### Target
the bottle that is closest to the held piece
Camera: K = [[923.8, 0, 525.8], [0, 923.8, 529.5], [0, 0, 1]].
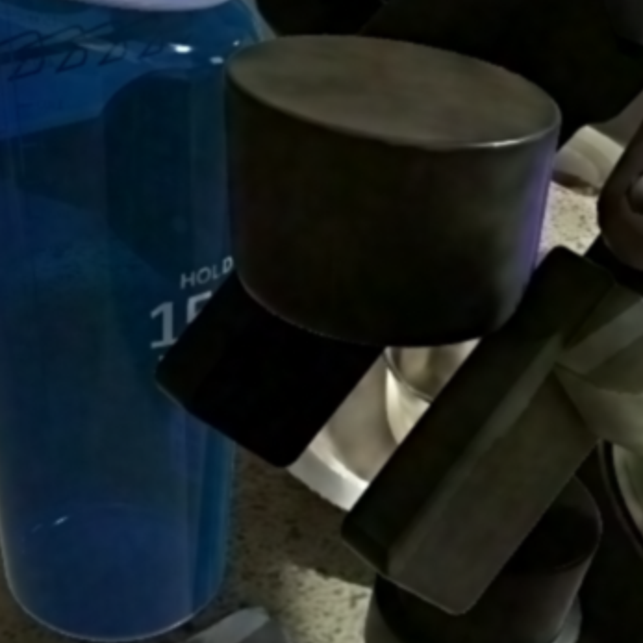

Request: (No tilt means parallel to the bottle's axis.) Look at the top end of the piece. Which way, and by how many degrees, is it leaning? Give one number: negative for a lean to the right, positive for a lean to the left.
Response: +6°
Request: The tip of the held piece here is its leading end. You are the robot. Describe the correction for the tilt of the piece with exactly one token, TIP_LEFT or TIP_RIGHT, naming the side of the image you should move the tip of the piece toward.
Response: TIP_LEFT
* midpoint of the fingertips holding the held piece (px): [307, 501]
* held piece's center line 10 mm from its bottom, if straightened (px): [401, 185]
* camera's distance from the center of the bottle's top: 12.0 cm
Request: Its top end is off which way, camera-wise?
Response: Away from the camera.
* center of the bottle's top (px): [512, 502]
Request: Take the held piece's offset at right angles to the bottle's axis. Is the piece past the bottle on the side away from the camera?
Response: No
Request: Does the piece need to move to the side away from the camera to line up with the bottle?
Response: Yes
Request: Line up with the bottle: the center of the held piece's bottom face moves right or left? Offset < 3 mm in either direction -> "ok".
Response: right
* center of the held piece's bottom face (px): [384, 277]
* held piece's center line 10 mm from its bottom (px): [391, 181]
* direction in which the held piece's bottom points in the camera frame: [-0.16, 0.75, 0.64]
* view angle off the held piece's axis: 64 deg
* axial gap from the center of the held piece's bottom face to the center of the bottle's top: 28.6 mm
